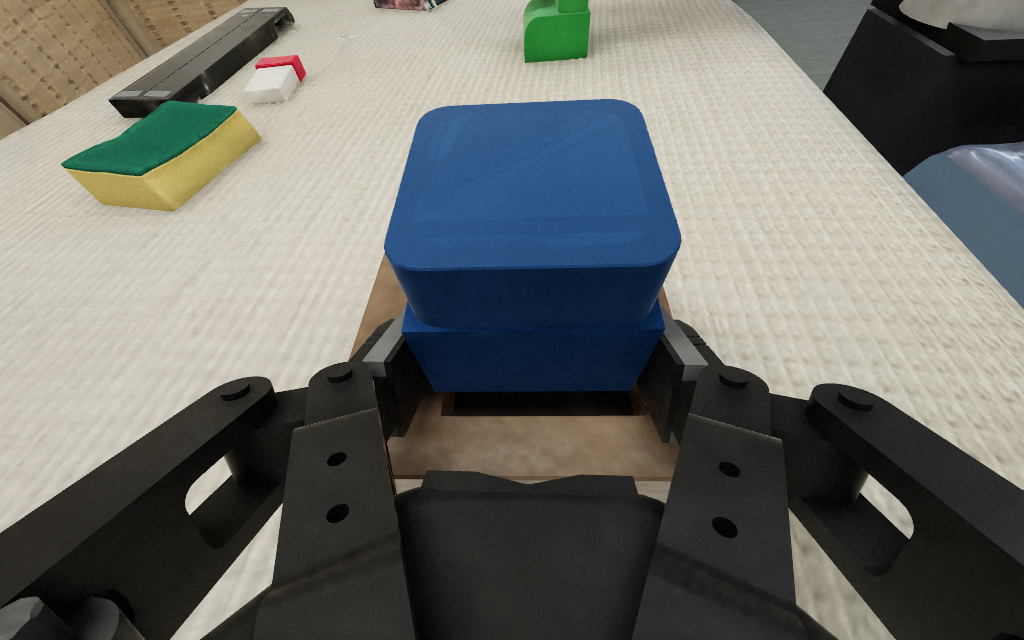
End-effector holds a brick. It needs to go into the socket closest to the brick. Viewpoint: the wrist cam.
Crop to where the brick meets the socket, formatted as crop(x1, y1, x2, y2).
crop(320, 70, 720, 470)
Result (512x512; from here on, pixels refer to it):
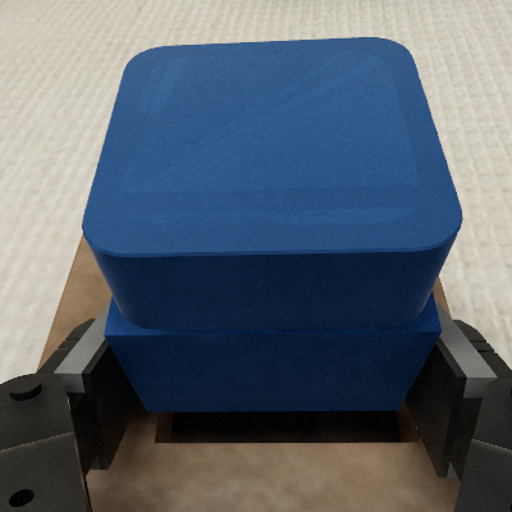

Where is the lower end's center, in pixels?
(270, 307)

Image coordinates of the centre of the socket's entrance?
(281, 335)

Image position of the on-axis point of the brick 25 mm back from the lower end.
(269, 248)

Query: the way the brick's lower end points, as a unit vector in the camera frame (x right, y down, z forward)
[0.05, 0.54, 0.84]

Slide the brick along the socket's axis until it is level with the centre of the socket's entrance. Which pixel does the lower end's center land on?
(270, 315)

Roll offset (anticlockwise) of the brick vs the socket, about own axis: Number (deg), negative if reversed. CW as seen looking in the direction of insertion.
0

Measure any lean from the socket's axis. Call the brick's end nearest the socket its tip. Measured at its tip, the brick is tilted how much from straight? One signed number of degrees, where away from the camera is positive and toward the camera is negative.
+4°

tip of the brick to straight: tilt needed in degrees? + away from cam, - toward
-4°

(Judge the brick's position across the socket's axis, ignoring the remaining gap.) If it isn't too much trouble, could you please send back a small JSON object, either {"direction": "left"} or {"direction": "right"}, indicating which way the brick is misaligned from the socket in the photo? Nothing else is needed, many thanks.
{"direction": "left"}

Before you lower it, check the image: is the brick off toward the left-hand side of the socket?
Yes

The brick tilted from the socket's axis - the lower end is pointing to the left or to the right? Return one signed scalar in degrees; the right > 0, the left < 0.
-1

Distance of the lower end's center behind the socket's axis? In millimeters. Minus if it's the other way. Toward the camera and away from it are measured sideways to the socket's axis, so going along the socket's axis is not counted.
7
